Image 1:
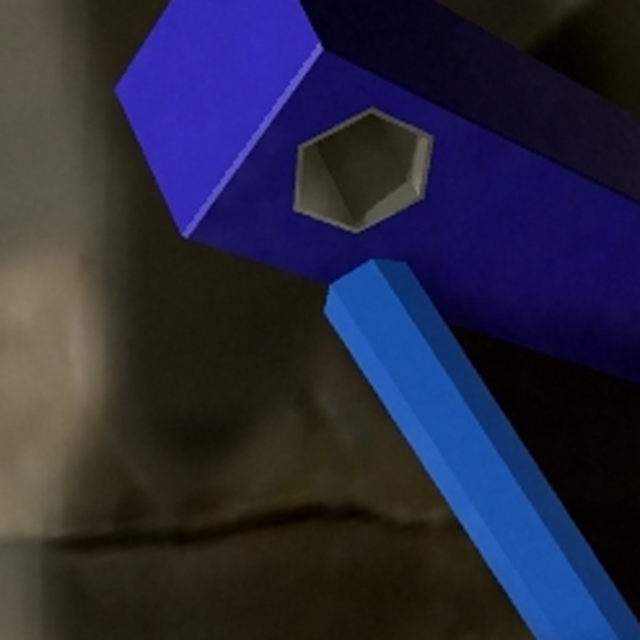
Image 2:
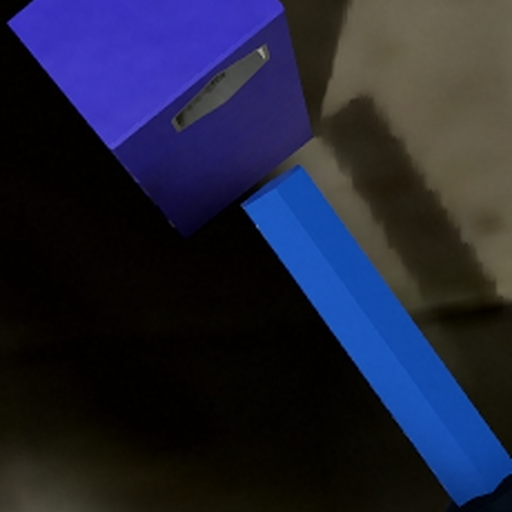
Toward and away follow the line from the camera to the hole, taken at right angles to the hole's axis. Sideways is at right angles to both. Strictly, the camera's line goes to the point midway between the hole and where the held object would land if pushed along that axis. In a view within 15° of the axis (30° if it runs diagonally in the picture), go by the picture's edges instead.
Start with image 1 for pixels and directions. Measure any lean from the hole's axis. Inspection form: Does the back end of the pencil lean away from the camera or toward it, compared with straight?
The back end leans 15° away from the camera.
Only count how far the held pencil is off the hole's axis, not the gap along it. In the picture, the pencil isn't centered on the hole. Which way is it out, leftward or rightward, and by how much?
Leftward, 5 mm
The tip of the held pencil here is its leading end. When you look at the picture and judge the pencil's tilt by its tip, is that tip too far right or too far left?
The tip is too far left.
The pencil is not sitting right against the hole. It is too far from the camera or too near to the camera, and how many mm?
Too near to the camera, by 2 mm.
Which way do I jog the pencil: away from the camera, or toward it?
away
